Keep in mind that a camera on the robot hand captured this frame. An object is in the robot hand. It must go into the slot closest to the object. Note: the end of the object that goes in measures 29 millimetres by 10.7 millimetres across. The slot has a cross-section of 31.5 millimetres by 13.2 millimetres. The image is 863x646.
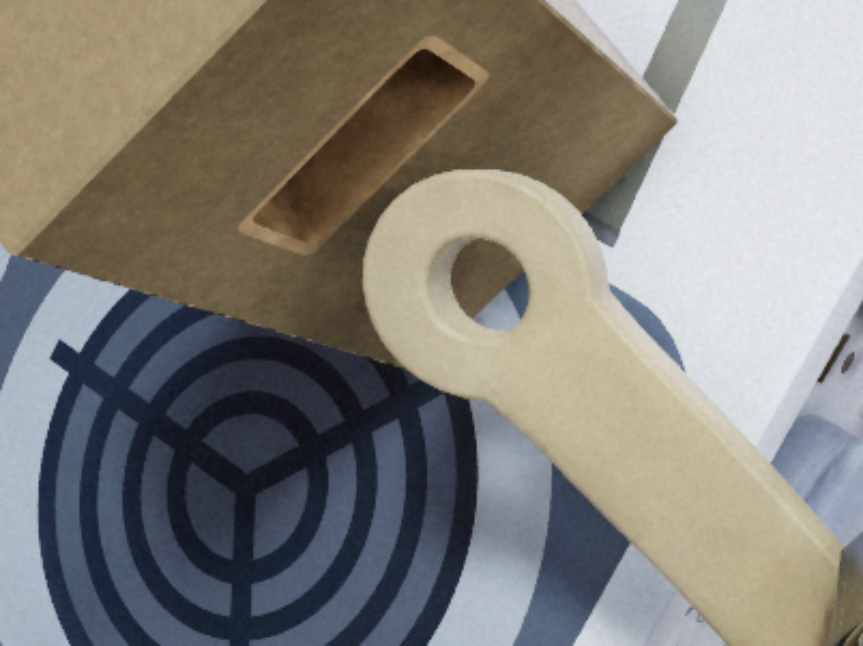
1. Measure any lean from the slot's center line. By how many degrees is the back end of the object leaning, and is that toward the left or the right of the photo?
7°, toward the right.
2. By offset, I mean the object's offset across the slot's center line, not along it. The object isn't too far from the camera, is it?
Yes, it is.
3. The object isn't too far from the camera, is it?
Yes, it is.
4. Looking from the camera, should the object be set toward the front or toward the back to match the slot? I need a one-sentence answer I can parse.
It should be set toward the front.
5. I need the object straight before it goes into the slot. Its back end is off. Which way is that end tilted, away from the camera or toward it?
Away from the camera.
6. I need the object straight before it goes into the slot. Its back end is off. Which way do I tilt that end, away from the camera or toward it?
Toward the camera.
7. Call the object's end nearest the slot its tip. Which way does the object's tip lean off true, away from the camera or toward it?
Toward
